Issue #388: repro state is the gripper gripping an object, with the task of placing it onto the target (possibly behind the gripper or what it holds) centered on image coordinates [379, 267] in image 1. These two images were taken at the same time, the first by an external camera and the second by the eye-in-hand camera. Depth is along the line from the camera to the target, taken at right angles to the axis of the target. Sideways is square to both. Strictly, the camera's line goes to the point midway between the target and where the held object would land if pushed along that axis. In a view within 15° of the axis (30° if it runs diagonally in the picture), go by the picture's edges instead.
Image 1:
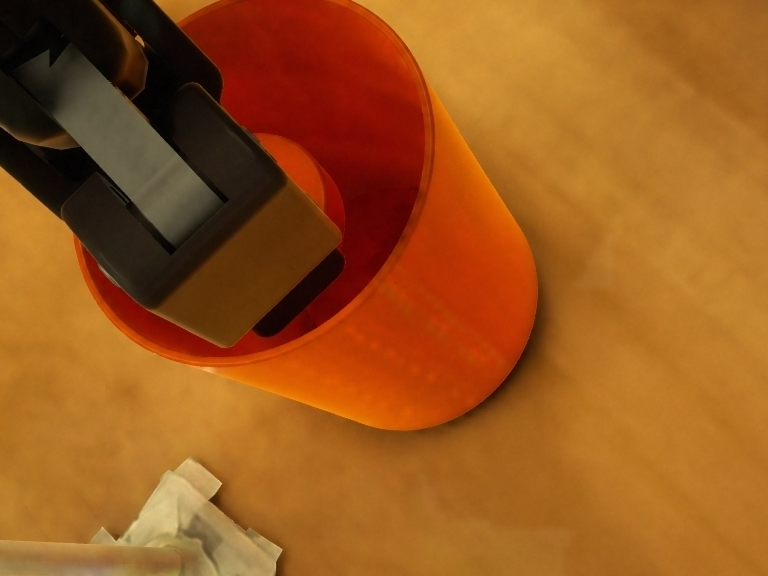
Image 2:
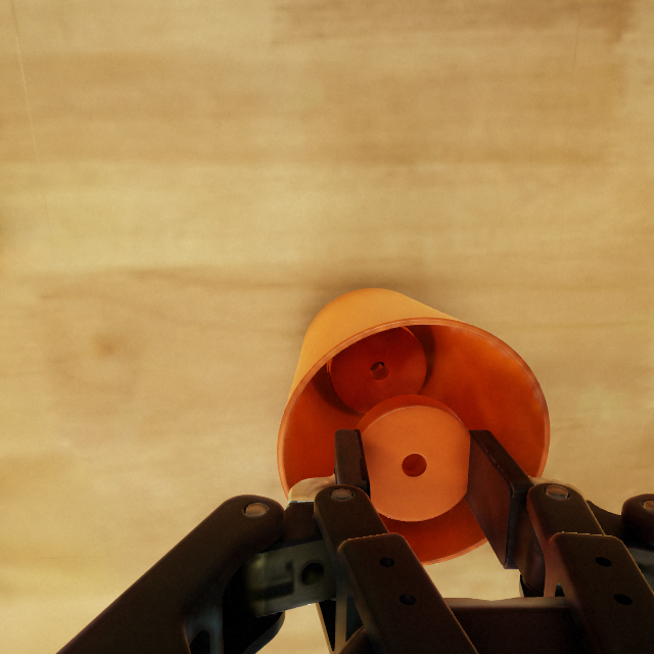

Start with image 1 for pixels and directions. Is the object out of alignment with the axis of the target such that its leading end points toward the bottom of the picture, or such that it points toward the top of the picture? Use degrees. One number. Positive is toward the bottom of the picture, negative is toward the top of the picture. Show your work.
Leading end at (259, 239)
10 mm back along its center line: (237, 217)
If it were straight, that would be at (235, 222)
The difference has a component of 4.5 px toward the top of the picture
At about 5.24 px/mm, that's 4.5 / 5.24 = 0.9 mm
Its tail end leans asin(0.9 / 10) = 5° that way, so its leading end points toward the bottom of the picture
Final answer: 5
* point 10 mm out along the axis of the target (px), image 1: (359, 252)
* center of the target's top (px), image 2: (379, 370)
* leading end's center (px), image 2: (408, 450)
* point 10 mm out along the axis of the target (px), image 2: (383, 380)
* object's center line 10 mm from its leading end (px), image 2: (414, 465)
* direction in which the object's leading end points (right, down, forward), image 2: [-0.03, -0.20, 0.98]
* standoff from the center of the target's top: 43.4 mm
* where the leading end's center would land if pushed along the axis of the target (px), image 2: (383, 395)
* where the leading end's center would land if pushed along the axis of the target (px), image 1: (352, 308)

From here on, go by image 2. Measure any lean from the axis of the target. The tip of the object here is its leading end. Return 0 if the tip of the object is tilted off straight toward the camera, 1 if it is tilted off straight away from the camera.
1

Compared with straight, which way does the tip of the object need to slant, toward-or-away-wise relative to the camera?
Toward the camera
